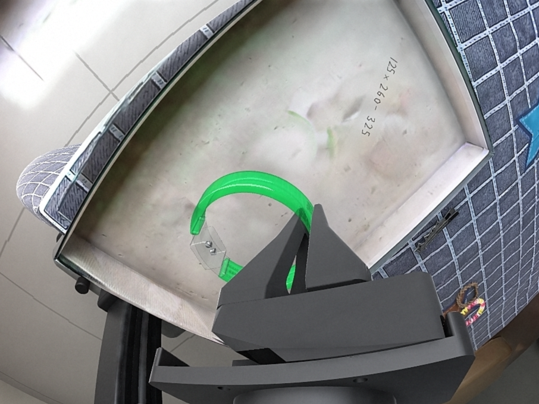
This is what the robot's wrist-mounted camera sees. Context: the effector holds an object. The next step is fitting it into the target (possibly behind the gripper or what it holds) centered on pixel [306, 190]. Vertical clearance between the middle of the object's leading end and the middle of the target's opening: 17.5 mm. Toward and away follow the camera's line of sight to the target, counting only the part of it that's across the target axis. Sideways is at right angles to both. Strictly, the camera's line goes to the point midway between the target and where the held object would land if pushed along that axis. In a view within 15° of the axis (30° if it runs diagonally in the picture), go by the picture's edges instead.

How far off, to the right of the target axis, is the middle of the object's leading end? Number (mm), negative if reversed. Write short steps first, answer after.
Leading end at x=258, y=229, target at x=306, y=190
Gap along the axis ≈ 17.5 mm
Pushed straight in, it lands at x=253, y=215
Its miss has a component of 58.8 px left
Scale that way ≈ 1.59 px/mm
Offset = 58.8 / 1.59 = 37.0 mm
So: -37.0
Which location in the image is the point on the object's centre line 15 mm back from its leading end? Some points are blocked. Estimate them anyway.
x=254, y=247
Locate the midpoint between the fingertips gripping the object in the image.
x=312, y=214
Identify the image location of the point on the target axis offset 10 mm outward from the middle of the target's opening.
x=311, y=197
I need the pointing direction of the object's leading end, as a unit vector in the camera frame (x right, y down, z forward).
[0.03, -0.62, 0.78]
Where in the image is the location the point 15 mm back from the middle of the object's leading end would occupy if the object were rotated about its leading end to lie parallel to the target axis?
x=263, y=244
